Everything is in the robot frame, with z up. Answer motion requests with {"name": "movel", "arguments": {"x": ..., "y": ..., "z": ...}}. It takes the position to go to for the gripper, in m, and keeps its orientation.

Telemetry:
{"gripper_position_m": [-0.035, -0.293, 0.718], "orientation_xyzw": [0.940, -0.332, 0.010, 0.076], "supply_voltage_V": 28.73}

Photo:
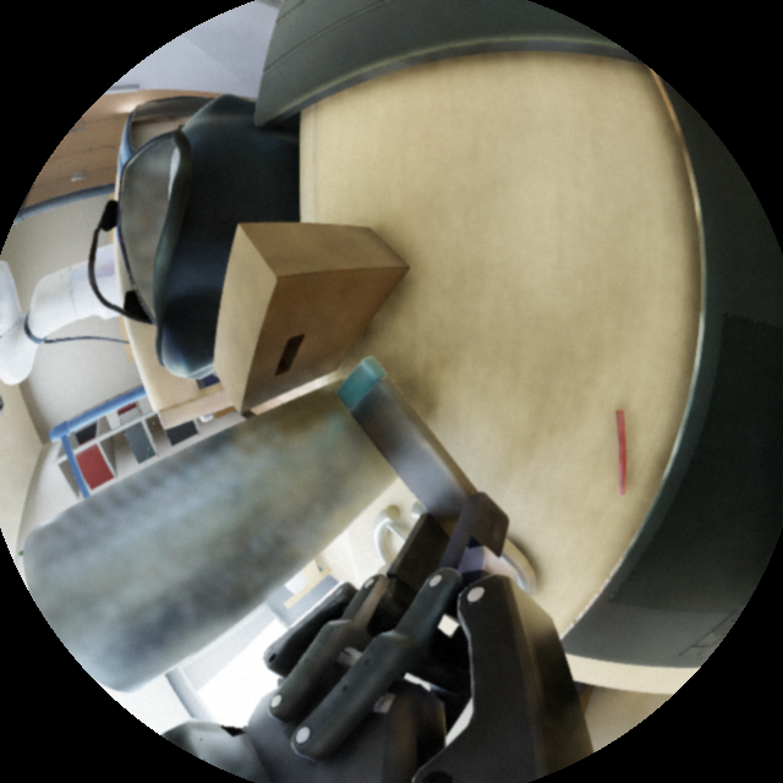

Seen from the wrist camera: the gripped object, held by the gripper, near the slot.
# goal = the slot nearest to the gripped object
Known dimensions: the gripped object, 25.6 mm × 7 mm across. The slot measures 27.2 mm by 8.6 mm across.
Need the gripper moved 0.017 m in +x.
{"name": "movel", "arguments": {"x": -0.018, "y": -0.293, "z": 0.718}}
